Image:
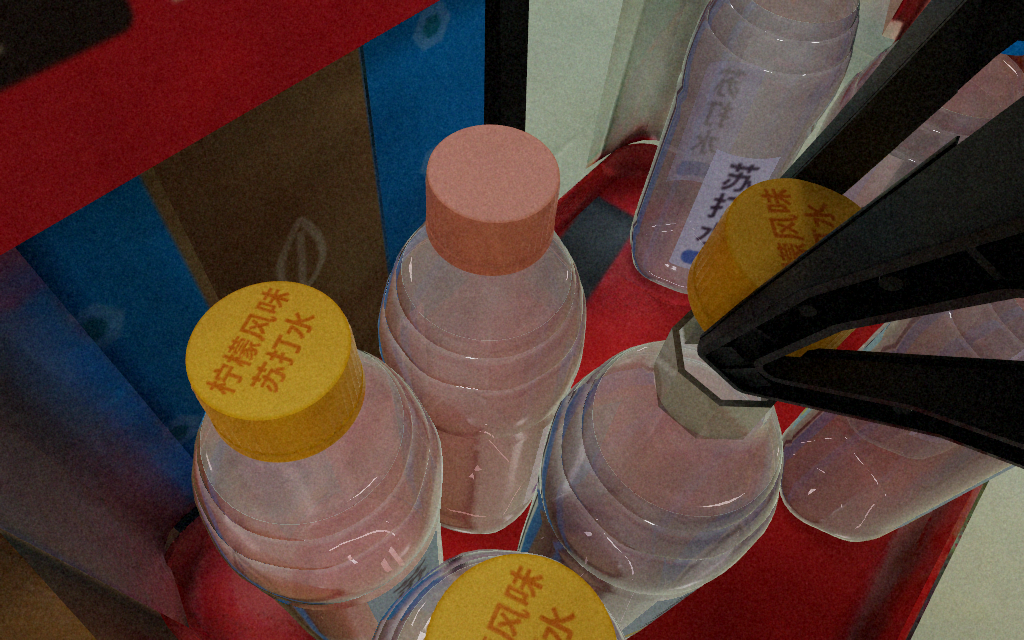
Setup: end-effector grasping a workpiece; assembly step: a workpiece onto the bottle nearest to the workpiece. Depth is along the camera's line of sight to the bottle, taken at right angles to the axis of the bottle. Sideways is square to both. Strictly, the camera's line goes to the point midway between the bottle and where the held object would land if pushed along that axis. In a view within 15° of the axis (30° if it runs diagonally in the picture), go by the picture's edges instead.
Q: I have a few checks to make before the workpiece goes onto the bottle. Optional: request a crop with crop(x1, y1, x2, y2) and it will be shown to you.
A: crop(620, 190, 910, 480)
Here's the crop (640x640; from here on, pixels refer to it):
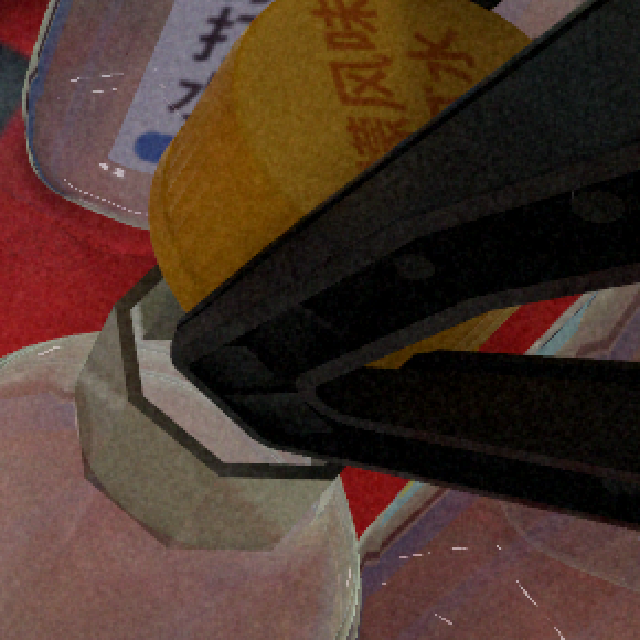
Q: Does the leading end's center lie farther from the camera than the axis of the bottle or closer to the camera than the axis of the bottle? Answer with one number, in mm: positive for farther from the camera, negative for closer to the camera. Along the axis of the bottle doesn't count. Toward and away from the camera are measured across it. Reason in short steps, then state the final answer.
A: Leading end at (321,241), bottle at (253,356)
Gap along the axis ≈ 7.4 mm
Pushed straight on, it lands at (291,285)
Its miss has a component of 80.6 px farther from the camera
Scale that way ≈ 8.86 px/mm
Offset = 80.6 / 8.86 = 9.1 mm
Answer: +9.1
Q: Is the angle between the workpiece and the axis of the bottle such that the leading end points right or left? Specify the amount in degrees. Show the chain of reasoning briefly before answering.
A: Leading end at (321,241)
10 mm back along its center line: (371,178)
If it were straight, that would be at (366,174)
The difference has a component of 6.6 px right
At about 12.58 px/mm, that's 6.6 / 12.58 = 0.5 mm
Its top leans asin(0.5 / 10) = 3° that way, so its leading end points left
Answer: 3° left
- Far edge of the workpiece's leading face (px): (395,131)
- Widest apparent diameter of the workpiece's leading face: 369 px
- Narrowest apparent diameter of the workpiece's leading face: 278 px
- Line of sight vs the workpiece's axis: 40°
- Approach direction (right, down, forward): [-0.07, 0.53, 0.85]
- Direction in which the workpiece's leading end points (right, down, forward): [-0.11, 0.49, 0.86]
